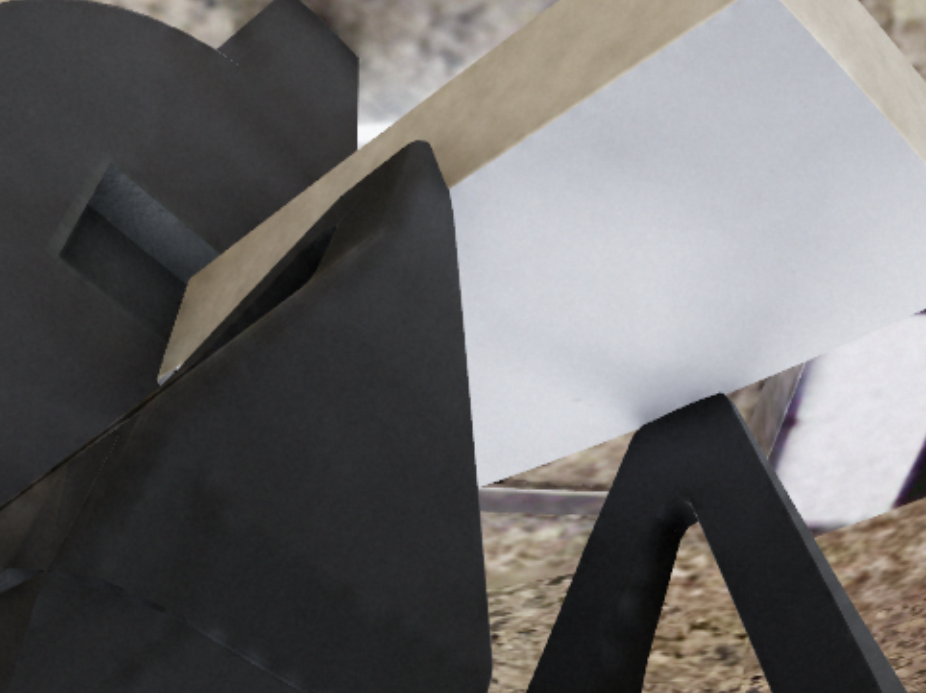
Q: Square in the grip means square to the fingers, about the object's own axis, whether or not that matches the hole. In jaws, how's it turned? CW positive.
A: -11°

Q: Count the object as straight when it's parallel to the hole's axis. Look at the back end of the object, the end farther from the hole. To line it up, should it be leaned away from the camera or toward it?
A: Away

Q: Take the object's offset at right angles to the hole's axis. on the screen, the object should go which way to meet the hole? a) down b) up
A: b

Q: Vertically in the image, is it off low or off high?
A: Low

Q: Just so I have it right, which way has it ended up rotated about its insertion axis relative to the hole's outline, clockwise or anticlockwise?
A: Anticlockwise
